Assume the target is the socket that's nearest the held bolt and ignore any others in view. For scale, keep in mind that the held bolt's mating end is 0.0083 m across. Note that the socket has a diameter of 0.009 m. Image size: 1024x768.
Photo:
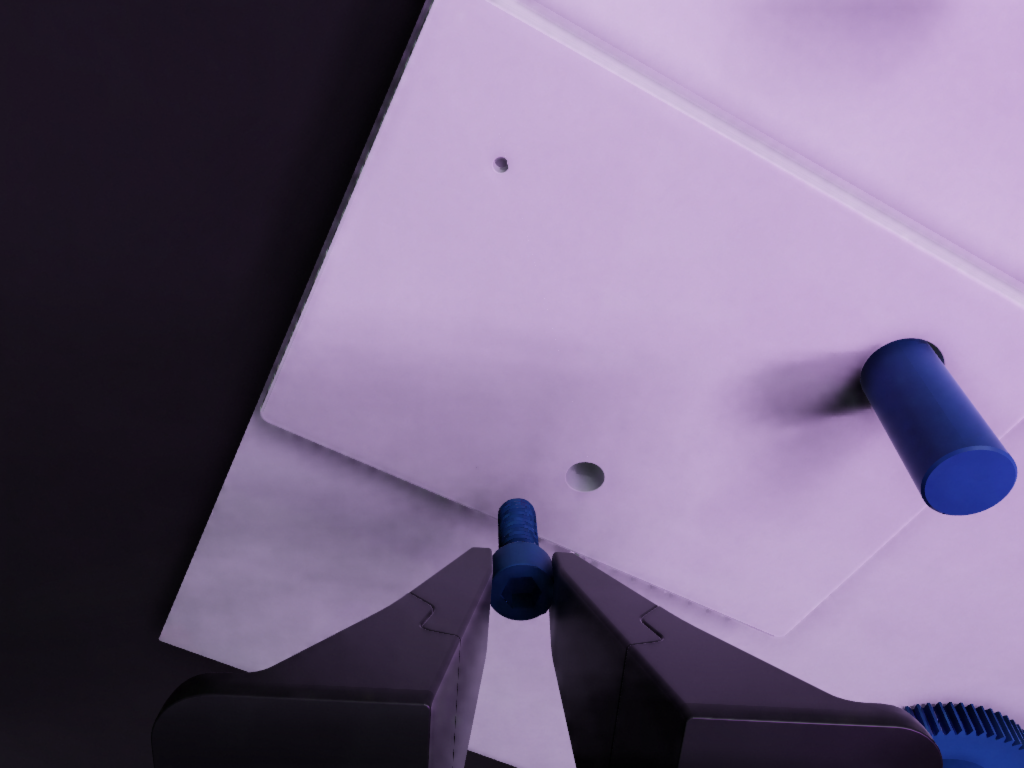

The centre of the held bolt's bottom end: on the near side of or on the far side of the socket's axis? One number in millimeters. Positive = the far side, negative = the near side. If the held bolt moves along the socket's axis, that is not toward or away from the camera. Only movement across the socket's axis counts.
-3.7
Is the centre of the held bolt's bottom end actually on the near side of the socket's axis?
Yes
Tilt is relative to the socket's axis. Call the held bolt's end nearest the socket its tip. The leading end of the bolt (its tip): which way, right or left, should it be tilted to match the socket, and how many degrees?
Right, 5°
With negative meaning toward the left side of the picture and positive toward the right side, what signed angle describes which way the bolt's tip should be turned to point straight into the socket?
+5°
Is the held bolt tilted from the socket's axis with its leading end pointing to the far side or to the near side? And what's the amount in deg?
Far side, 11°
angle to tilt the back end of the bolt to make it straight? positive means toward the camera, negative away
-11°
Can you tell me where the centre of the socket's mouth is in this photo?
(584,477)
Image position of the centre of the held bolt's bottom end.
(516,514)
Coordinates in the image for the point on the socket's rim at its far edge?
(584,492)
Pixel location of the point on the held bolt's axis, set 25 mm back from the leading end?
(522,583)
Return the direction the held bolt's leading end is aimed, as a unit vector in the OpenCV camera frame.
[-0.04, -0.38, 0.92]
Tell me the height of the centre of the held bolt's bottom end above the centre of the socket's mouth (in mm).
17.8 mm
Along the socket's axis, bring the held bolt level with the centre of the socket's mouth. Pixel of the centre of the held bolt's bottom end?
(520,463)
